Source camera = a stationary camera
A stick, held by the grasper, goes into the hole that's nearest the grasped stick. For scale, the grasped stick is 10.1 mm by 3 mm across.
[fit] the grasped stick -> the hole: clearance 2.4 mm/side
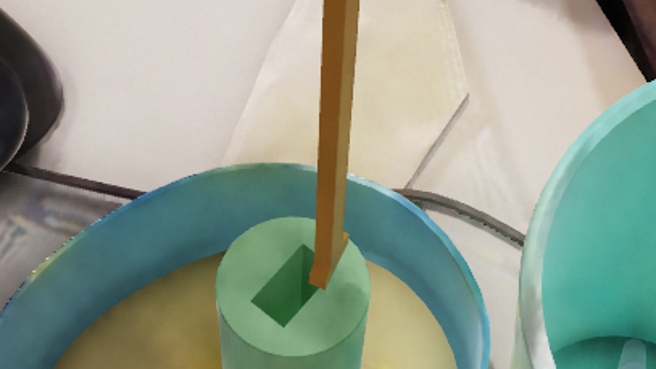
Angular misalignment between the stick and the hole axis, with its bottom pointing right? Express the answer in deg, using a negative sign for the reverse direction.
0

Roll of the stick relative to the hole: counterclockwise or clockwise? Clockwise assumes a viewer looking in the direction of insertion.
counterclockwise

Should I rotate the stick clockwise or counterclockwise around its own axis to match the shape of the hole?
clockwise

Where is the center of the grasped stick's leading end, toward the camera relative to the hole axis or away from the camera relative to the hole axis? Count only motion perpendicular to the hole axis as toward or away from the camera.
toward
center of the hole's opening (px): [293, 284]
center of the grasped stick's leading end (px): [328, 263]
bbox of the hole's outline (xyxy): [249, 243, 336, 327]
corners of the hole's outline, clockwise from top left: [302, 243], [336, 268], [283, 327], [249, 301]
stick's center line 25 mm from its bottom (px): [332, 193]
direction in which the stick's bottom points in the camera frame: [-0.03, 0.44, 0.90]

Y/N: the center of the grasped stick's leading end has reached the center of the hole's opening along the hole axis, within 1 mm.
no
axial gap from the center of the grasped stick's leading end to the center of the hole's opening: 11.4 mm
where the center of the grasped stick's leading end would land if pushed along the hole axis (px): [326, 290]
